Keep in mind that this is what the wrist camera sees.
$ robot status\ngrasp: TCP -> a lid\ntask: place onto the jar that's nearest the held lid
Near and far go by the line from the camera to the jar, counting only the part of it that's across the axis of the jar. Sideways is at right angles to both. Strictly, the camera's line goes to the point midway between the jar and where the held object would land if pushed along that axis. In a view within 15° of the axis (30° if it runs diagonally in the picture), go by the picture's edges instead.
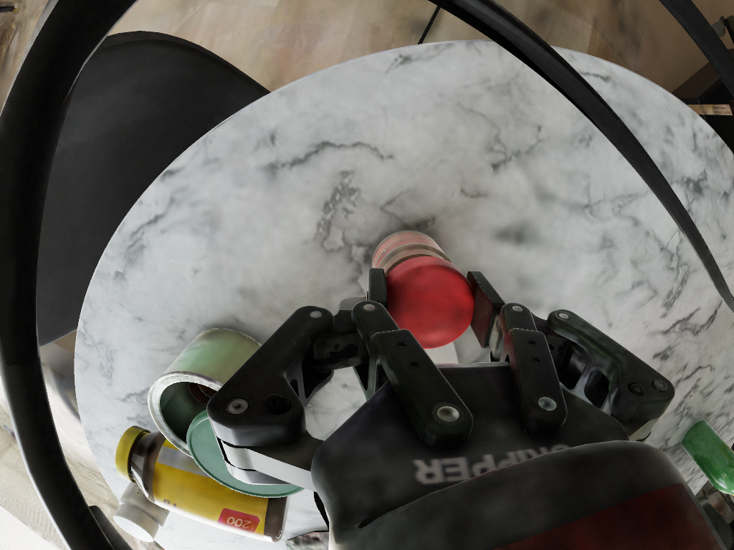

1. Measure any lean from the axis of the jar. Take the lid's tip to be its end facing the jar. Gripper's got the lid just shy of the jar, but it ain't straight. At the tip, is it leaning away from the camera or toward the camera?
Toward
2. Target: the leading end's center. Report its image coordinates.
[424, 298]
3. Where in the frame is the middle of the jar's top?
[420, 292]
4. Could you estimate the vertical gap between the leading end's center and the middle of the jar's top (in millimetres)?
10
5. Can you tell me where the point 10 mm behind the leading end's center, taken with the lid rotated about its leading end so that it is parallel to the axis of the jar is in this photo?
[427, 307]
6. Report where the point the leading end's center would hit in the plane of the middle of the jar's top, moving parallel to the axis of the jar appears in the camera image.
[421, 290]
